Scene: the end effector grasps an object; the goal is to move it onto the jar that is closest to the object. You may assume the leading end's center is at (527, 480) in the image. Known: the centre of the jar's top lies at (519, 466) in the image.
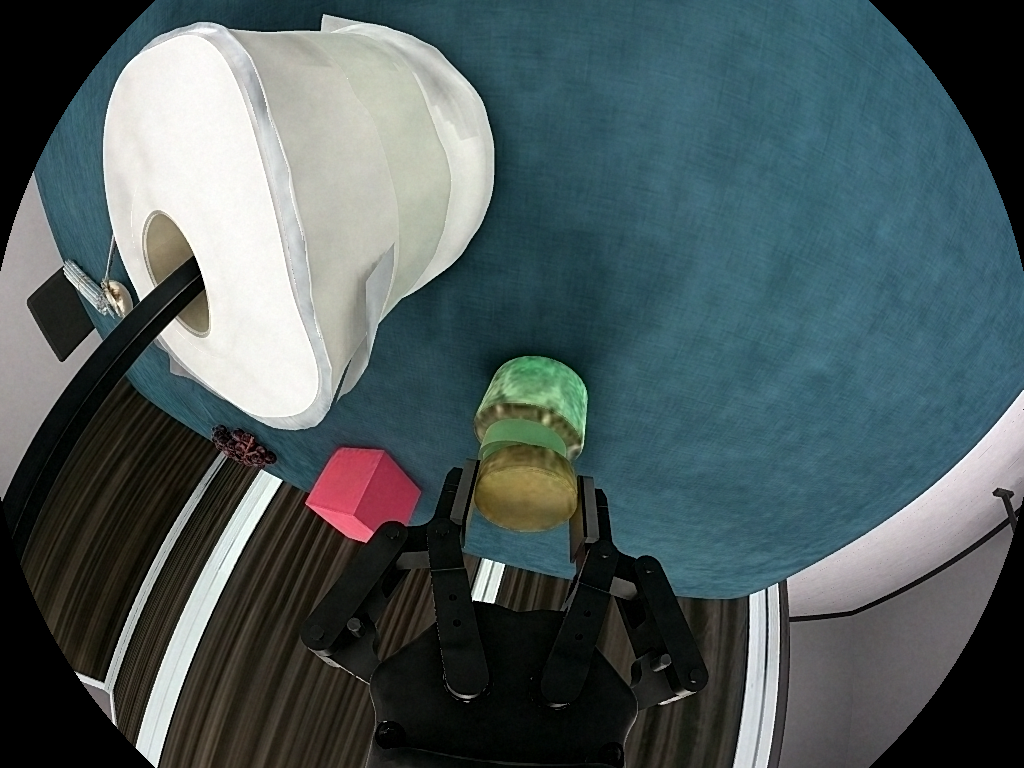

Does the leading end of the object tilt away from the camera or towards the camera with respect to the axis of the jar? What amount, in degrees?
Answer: 13 deg away
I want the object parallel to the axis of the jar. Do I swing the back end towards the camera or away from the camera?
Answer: Away
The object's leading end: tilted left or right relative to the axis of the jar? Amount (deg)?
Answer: 7 deg left
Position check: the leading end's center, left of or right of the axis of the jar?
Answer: Right
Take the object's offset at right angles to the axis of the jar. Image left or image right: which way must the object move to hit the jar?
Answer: Image left
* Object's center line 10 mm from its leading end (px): (525, 496)
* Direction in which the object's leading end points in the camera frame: [0.10, -0.54, 0.83]
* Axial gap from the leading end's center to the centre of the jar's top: 6.2 mm
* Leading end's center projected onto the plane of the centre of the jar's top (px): (530, 469)
